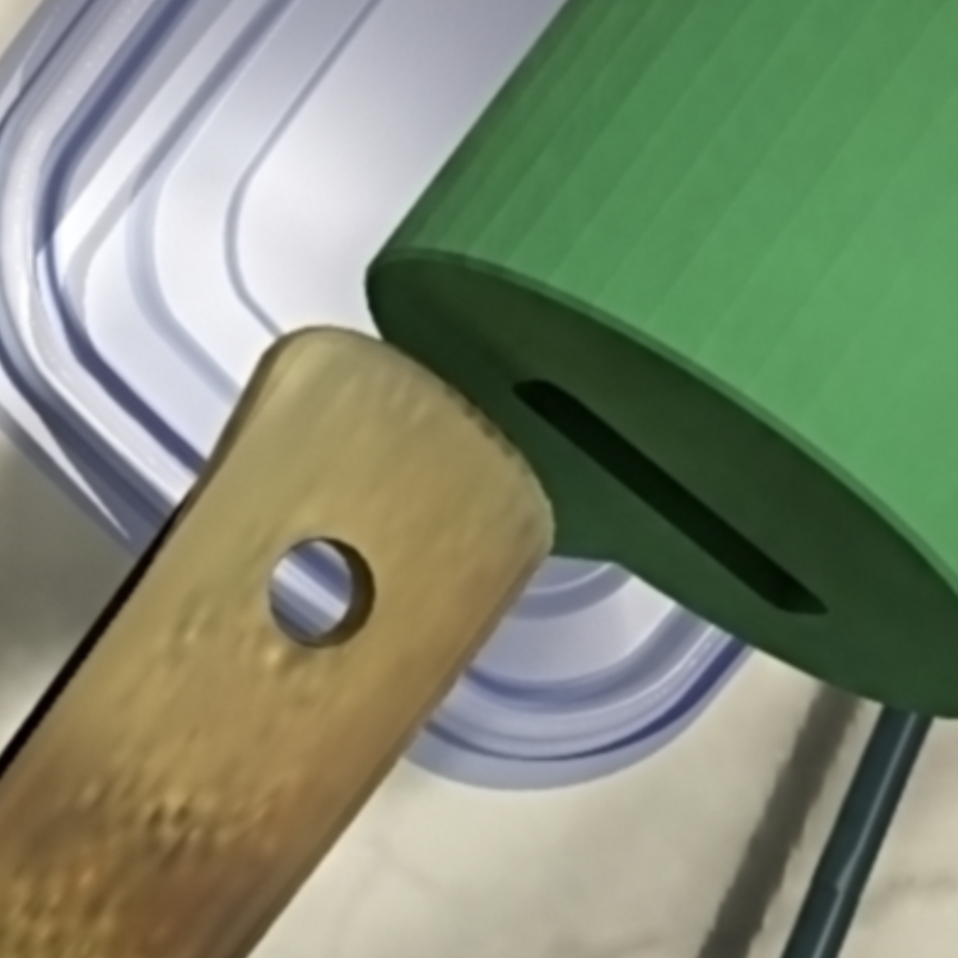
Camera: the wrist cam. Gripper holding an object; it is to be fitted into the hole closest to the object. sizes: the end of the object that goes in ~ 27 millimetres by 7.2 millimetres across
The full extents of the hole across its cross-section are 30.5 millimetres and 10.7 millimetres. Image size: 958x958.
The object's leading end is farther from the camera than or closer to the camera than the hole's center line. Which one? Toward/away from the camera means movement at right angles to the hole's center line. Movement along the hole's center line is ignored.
Closer
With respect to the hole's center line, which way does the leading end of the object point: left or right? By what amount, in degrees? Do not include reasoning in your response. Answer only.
Right, 0.5 deg
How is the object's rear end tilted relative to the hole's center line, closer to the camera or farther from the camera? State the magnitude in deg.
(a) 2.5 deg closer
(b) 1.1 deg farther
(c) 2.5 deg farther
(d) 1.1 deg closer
c
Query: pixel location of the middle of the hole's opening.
(670, 500)
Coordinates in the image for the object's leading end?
(453, 389)
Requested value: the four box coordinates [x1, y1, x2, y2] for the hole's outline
[503, 375, 840, 616]
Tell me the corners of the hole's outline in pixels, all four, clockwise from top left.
(503, 386), (549, 375), (840, 616), (779, 612)
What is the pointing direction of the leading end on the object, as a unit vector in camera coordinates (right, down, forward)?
[0.59, -0.80, 0.13]
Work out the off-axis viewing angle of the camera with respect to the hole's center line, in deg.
75.1 deg
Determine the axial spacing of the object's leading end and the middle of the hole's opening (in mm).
3.7 mm
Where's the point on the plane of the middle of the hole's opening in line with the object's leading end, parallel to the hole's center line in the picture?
(480, 352)
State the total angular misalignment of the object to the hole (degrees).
2.6 deg
